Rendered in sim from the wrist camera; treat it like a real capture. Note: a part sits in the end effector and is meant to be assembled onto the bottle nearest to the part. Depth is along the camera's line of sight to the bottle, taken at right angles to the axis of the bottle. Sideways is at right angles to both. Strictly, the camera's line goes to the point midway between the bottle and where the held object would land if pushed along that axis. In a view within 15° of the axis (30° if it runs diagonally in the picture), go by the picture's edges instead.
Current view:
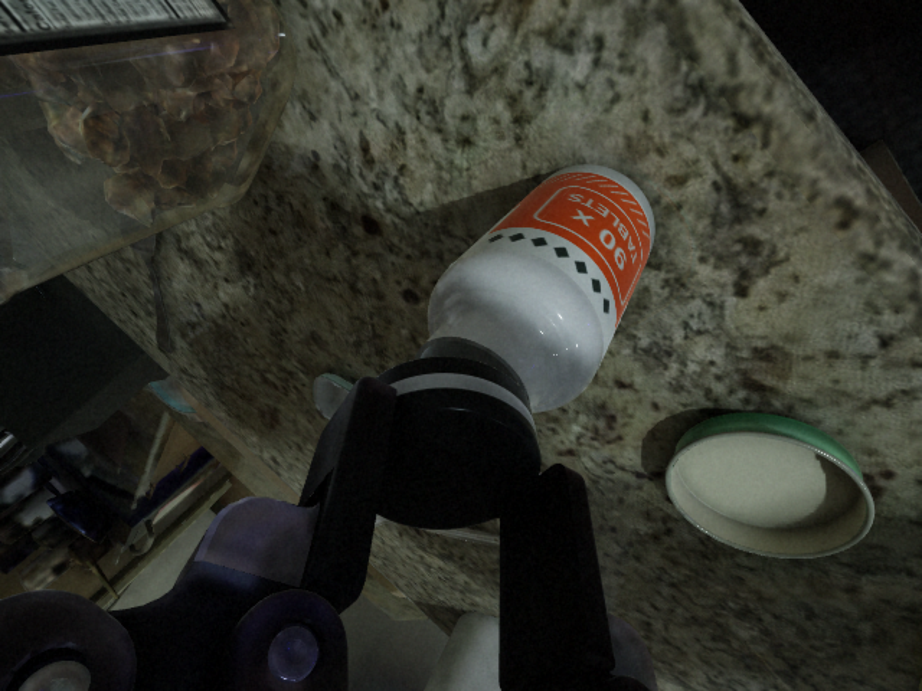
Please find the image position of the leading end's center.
[442, 425]
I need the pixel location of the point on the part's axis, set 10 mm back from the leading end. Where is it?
[443, 460]
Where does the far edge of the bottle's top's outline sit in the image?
[446, 422]
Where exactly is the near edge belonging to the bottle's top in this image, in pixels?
[496, 353]
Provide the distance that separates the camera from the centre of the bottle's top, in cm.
11.7 cm
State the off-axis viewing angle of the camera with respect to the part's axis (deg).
46 degrees
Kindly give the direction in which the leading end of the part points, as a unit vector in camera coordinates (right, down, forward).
[-0.04, -0.60, 0.80]
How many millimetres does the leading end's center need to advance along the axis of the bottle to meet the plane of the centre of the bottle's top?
12.6 mm
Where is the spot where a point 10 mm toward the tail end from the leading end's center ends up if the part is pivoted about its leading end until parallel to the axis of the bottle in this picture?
[419, 457]
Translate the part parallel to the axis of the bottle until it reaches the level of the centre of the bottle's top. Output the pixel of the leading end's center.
[468, 390]
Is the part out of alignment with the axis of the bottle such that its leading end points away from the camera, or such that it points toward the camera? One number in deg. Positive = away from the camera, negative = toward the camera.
+15
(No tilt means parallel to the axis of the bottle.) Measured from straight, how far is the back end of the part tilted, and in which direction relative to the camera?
15°, toward the camera
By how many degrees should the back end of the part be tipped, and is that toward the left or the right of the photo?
26°, toward the left.
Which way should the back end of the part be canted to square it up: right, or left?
It should be canted left.
